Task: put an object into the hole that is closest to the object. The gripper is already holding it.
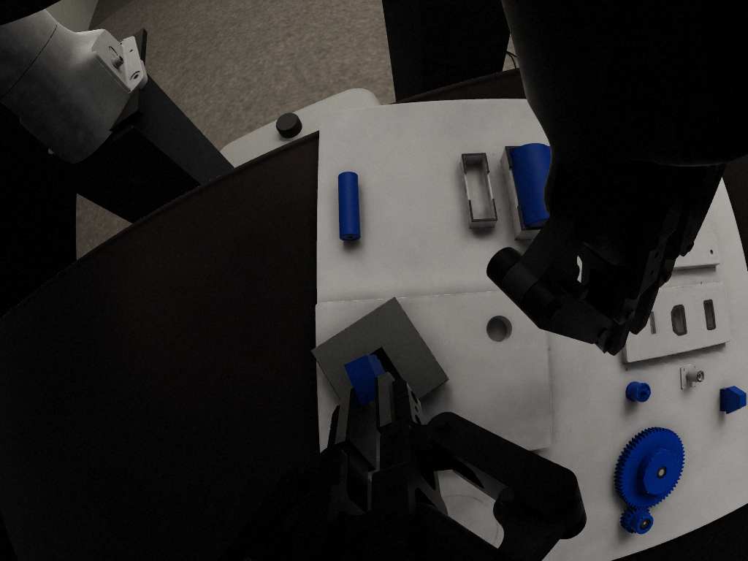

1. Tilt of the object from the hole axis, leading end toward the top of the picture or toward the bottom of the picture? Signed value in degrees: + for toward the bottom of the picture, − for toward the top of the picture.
-1
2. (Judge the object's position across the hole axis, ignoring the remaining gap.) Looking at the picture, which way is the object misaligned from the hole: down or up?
Down
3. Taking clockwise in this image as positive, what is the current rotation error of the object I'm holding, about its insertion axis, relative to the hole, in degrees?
+9°
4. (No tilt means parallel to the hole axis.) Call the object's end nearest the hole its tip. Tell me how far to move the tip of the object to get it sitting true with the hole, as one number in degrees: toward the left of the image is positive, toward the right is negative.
9°
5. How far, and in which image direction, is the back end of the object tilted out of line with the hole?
9° to the left
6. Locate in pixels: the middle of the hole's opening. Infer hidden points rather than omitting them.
(381, 373)
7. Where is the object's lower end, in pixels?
(378, 376)
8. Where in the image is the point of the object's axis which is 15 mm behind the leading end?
(370, 378)
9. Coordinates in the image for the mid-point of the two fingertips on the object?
(375, 404)
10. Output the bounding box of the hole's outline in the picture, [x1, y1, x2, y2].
[357, 346, 405, 399]
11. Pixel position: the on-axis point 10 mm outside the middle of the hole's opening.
(379, 373)
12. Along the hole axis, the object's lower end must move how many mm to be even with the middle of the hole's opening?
Hard to tell when looking along the axis: about 0 to 17 mm. A look from the side would settle it.
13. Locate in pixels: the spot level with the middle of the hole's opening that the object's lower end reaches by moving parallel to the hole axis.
(381, 375)
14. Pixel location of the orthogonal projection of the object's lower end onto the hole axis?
(378, 374)
